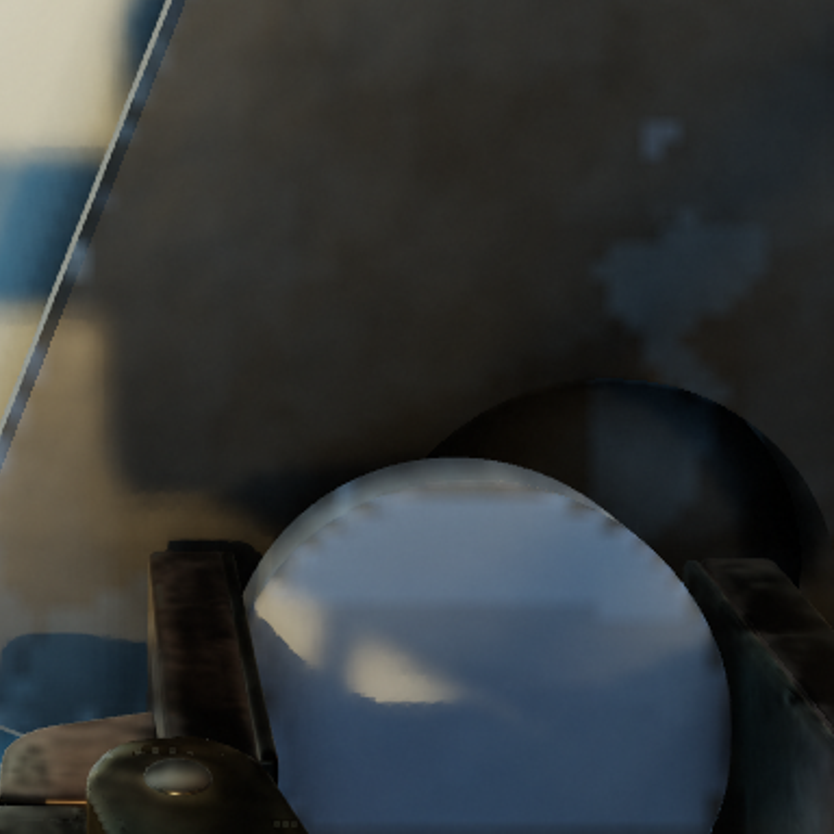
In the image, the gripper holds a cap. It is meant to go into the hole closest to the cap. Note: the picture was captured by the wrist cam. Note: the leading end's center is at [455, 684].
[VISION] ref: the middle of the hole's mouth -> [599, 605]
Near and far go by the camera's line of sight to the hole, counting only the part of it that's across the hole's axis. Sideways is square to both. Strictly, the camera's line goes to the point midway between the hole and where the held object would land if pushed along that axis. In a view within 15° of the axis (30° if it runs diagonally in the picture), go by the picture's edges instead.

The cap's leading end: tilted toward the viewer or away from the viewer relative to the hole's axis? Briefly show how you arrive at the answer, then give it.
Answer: Leading end at [455, 684]
10 mm back along its center line: [467, 711]
If it were straight, that would be at [475, 729]
The difference has a component of 19.2 px toward the viewer
At about 11.68 px/mm, that's 19.2 / 11.68 = 1.6 mm
Its rear end leans asin(1.6 / 10) = 9° that way, so its leading end points away from the viewer
Final answer: Away

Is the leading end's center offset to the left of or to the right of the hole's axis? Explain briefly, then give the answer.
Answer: Leading end at [455, 684], hole at [599, 605]
Gap along the axis ≈ 4.0 mm
Pushed straight in, it lands at [447, 667]
Its miss has a component of 162.4 px to the left
Scale that way ≈ 11.5 px/mm
Offset = 162.4 / 11.5 = 14.1 mm
Final answer: Left
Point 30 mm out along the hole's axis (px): [698, 743]
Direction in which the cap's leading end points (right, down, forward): [0.13, -0.04, 0.99]
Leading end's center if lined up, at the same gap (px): [610, 620]
